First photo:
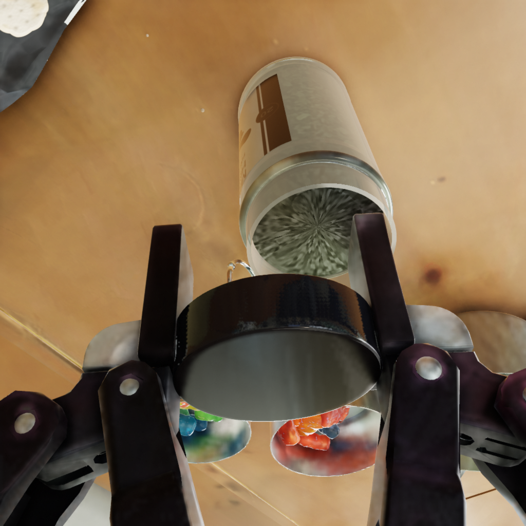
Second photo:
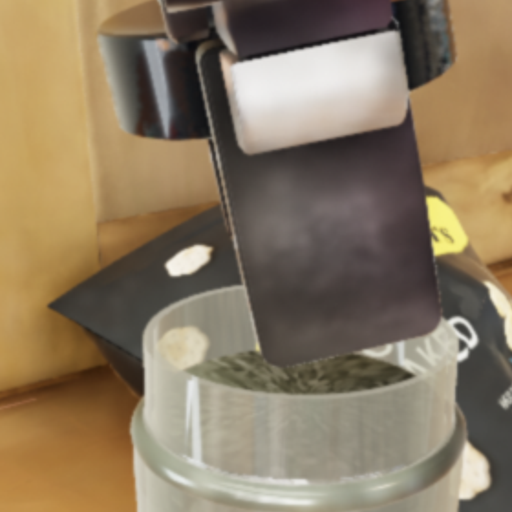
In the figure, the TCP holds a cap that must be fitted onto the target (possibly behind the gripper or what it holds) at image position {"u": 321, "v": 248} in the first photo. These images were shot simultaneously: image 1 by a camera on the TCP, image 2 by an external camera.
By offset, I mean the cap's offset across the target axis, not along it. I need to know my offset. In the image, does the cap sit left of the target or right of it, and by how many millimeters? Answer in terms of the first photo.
Left of it, 14 mm
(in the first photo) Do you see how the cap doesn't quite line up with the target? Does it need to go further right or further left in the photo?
It needs to go further right.
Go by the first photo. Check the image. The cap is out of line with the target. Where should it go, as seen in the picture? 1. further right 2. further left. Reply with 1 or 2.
1
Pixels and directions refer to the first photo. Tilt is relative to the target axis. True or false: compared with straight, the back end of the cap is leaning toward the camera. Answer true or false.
false
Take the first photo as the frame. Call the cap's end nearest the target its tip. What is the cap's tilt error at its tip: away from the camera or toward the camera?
The tip is off by 13° toward the camera.
